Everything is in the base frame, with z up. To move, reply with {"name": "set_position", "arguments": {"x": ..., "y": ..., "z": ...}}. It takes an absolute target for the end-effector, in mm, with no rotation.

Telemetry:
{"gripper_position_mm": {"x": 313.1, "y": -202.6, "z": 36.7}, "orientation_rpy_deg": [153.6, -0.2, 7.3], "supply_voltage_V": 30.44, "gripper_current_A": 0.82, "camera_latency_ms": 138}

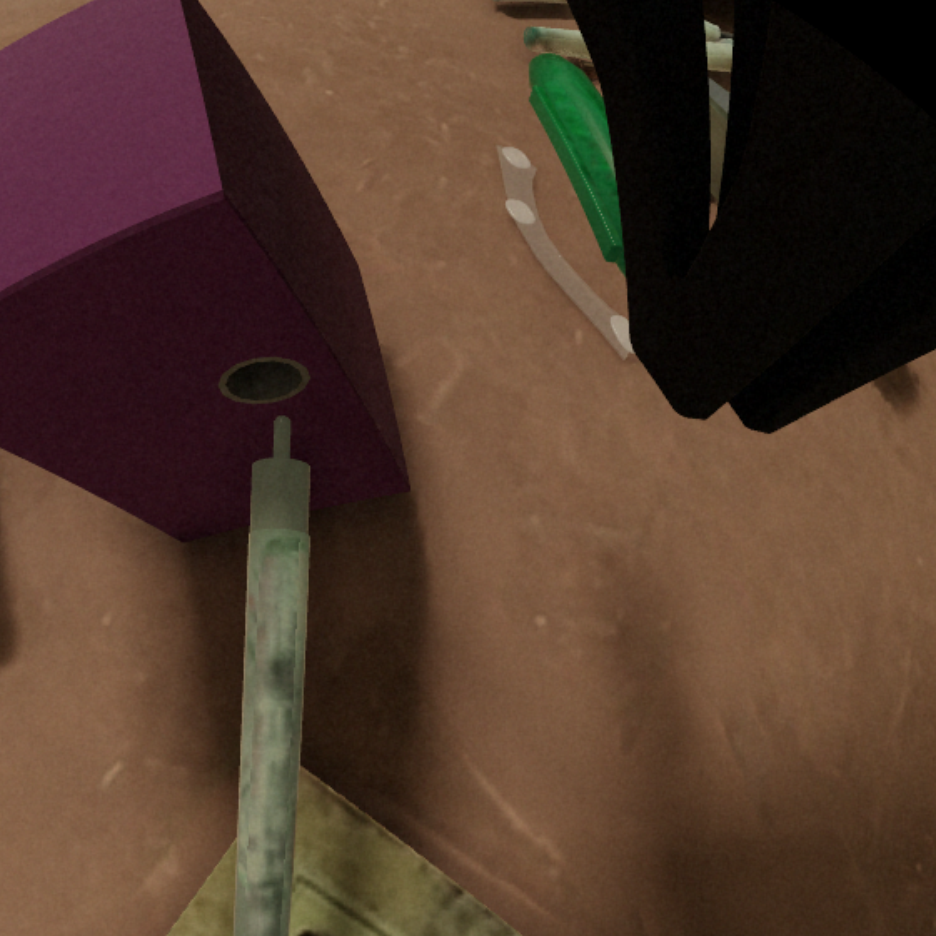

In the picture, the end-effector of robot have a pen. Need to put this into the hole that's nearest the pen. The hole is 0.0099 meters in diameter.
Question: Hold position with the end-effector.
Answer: {"name": "set_position", "arguments": {"x": 313.1, "y": -202.6, "z": 36.7}}
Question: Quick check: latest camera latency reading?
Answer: 138 ms
